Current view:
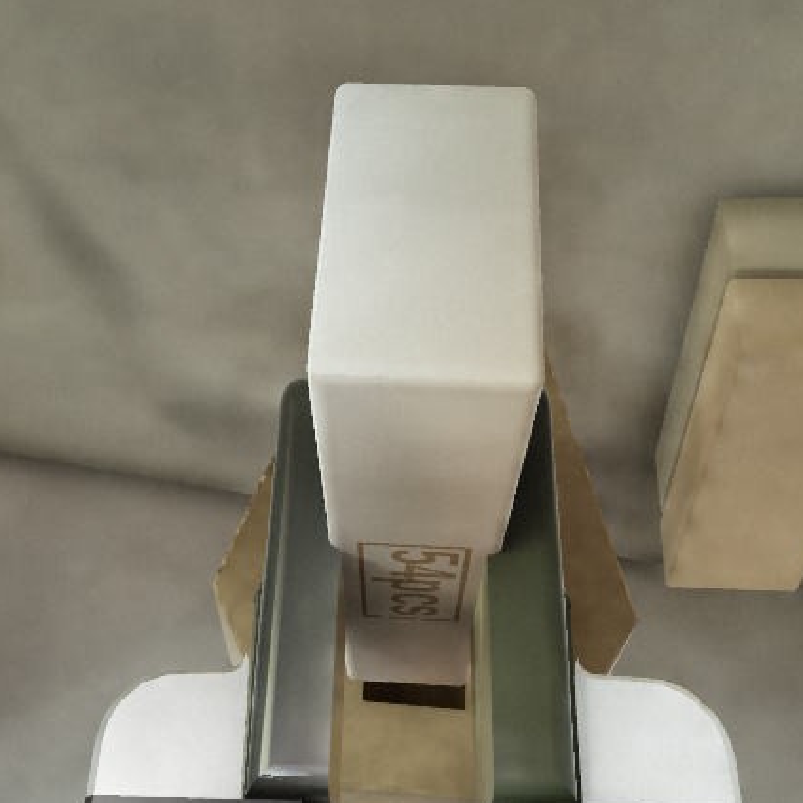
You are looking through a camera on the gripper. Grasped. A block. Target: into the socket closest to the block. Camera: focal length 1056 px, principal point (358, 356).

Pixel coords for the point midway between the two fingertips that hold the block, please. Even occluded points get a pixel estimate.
(412, 430)
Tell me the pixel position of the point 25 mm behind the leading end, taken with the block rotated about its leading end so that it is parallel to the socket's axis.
(423, 464)
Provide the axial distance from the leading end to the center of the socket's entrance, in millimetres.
16
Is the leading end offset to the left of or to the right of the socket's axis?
left
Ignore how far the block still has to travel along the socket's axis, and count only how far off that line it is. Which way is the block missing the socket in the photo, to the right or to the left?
It's missing it to the left.
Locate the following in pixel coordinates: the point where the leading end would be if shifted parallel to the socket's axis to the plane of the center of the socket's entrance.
(406, 620)
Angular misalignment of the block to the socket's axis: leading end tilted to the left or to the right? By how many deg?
1° right
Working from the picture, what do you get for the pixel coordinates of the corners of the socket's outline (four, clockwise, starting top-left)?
(376, 501), (481, 509), (477, 711), (359, 700)
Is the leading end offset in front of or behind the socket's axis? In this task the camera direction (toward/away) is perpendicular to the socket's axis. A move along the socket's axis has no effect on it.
in front
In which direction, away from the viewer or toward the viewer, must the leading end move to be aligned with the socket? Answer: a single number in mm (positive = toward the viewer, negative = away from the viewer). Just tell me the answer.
-3
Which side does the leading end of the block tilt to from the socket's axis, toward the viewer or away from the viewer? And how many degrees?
8° away
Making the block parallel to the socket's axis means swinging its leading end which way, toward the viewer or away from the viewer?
toward
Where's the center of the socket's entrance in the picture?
(423, 599)
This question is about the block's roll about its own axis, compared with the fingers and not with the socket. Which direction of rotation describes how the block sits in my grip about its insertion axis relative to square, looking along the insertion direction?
Clockwise
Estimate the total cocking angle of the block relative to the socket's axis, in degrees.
8
